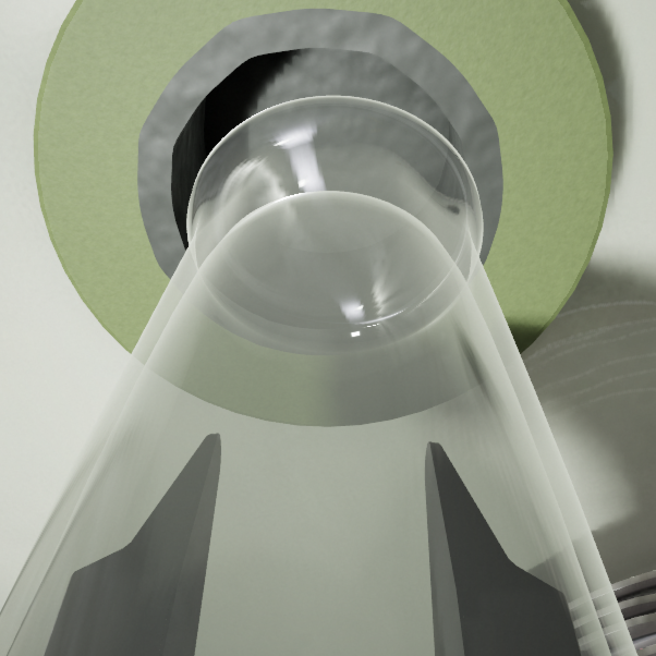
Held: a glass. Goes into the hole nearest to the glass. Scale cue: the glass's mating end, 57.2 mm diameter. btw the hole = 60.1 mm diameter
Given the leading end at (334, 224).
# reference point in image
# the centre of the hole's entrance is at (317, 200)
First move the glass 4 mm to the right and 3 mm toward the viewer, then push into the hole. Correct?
Not yet. That move goes the wrong way. Tilt the glass's back end 12 degrees toward the viewer, pivoting on its leading end. Move the glass 4 mm to the left and 3 mm toward the viewer. Then guide it straight in.
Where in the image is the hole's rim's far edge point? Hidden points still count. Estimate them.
(306, 328)
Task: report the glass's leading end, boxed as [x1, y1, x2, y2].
[194, 92, 476, 328]
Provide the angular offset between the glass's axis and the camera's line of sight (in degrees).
35
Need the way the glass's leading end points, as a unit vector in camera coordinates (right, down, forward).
[0.05, -0.68, 0.73]
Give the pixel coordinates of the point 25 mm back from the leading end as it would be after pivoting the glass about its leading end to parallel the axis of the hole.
(330, 282)
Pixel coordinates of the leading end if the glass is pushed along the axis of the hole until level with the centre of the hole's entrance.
(334, 214)
